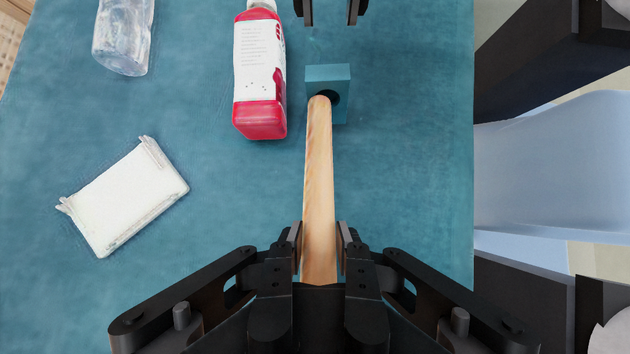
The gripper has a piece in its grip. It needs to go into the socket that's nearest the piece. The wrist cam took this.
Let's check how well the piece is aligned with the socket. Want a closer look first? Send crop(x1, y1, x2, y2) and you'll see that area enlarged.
crop(260, 80, 380, 200)
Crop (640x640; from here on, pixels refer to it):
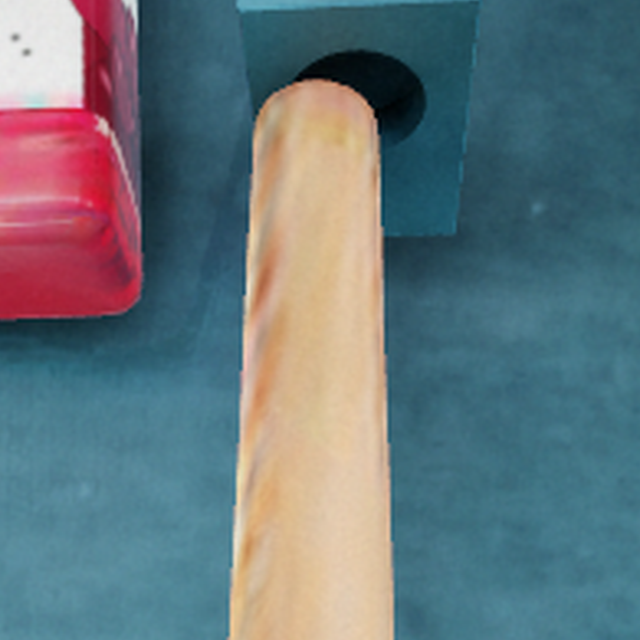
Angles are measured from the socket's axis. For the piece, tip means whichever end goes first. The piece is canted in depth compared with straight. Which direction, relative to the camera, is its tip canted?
Away from the camera
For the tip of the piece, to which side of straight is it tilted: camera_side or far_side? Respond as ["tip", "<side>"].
["tip", "far_side"]
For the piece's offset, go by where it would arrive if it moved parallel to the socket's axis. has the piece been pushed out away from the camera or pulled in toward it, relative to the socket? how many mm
pushed out away from the camera, 4 mm
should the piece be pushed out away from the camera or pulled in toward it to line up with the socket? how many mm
pulled in toward the camera, 4 mm
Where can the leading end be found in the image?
(315, 128)
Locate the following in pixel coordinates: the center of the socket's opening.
(355, 106)
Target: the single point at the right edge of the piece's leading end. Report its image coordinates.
(377, 127)
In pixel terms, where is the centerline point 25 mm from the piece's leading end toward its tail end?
(315, 214)
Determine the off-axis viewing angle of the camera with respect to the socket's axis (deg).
46
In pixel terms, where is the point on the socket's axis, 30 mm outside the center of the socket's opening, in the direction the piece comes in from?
(357, 222)
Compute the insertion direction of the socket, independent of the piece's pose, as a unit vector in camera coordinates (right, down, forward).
[0.01, -0.92, 0.40]
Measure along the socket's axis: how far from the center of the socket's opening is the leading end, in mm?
2 mm
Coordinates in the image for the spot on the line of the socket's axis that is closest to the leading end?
(355, 114)
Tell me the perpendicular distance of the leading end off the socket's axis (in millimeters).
9
